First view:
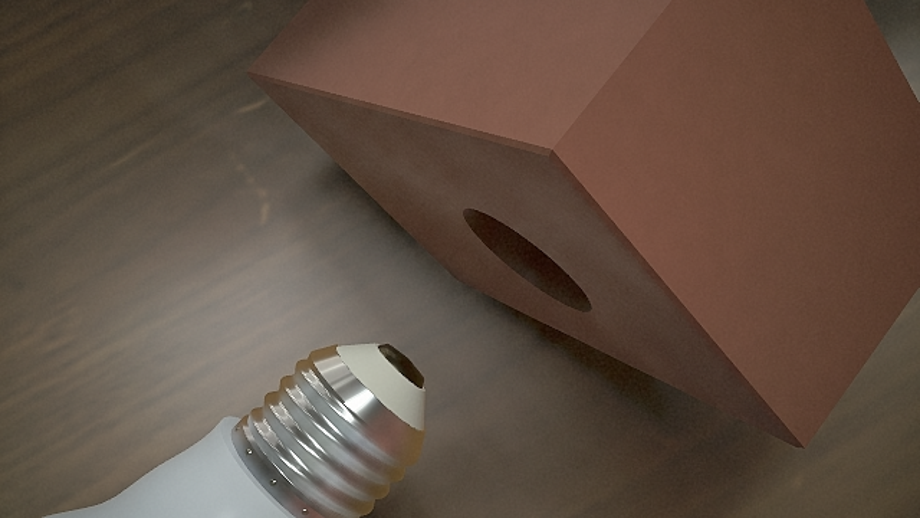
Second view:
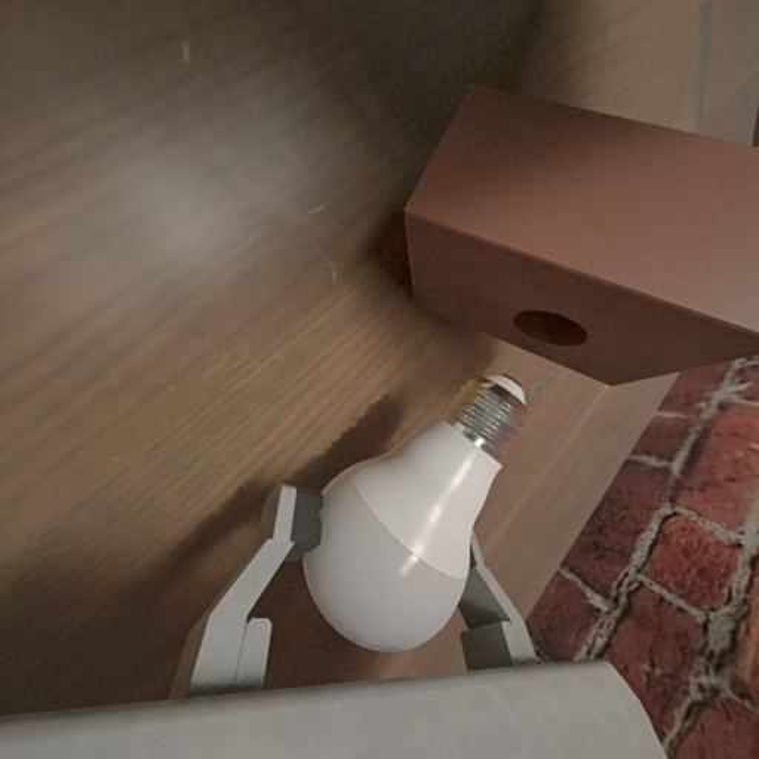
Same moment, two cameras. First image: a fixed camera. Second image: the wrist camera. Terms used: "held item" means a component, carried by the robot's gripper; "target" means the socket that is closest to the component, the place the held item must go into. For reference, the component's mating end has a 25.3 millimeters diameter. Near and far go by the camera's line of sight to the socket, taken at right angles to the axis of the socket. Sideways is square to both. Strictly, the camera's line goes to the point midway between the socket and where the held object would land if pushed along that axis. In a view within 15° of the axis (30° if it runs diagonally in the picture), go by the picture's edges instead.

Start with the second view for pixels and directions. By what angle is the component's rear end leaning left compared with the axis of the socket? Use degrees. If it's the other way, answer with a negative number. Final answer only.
11
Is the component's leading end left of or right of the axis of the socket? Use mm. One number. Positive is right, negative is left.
-3.5
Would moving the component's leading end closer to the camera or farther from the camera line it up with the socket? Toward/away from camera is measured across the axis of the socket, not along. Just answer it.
Farther
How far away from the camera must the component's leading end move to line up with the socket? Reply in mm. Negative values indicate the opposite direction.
4.0
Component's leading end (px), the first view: (408, 358)
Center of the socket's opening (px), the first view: (526, 260)
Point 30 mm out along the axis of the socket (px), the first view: (411, 406)
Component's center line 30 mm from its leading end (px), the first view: (280, 492)
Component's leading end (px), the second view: (512, 379)
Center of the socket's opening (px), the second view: (547, 329)
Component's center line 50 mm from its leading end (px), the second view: (428, 485)
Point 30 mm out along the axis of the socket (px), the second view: (514, 398)
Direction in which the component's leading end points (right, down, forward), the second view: [0.62, -0.79, -0.01]
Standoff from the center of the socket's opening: 24.3 mm
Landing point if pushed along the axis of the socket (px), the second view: (540, 321)
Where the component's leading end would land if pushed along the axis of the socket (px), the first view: (500, 243)
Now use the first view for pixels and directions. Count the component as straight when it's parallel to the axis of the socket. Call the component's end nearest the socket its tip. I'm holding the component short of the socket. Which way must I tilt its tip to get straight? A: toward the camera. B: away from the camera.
B
